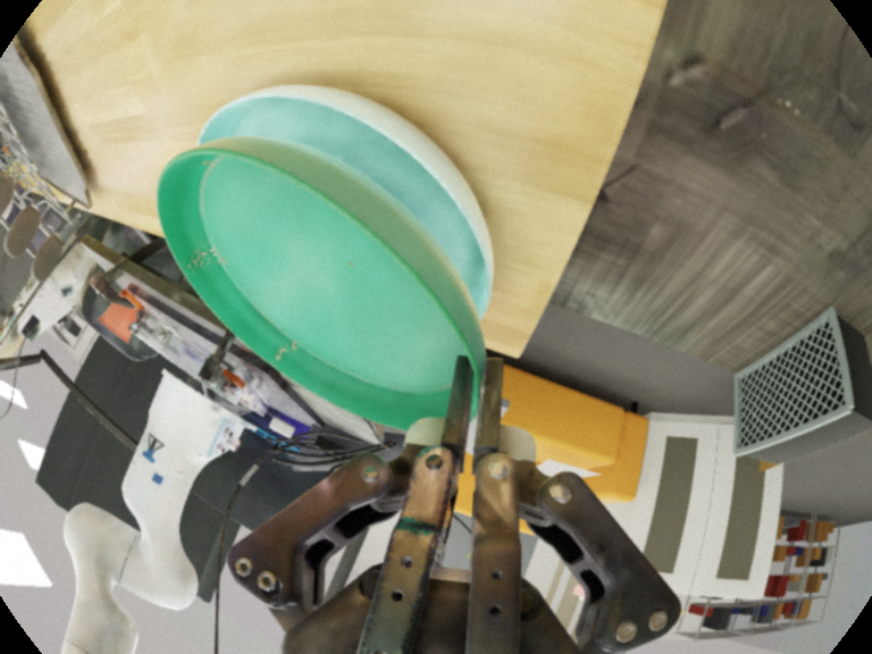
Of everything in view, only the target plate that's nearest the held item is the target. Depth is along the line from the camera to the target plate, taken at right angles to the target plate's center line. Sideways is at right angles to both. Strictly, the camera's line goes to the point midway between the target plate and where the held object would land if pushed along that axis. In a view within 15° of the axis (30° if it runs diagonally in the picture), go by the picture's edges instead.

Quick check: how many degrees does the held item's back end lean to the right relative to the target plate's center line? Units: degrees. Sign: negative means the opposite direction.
-6

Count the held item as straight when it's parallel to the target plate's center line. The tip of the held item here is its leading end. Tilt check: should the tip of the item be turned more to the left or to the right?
left

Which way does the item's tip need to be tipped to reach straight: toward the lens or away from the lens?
Toward the lens, by 4°.

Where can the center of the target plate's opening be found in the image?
(322,250)

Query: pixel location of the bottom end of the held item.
(320,293)

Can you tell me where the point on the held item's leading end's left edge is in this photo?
(199,193)

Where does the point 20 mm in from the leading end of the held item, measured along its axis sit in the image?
(296,323)

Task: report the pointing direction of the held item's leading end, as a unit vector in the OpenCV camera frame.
[0.40, -0.75, 0.53]

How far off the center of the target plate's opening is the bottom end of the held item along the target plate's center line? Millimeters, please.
24 mm

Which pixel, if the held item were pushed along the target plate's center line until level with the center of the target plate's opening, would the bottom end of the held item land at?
(343,257)

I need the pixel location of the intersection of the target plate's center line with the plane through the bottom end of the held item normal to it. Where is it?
(298,285)

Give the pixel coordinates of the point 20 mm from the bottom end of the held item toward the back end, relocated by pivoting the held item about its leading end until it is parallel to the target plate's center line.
(299,326)
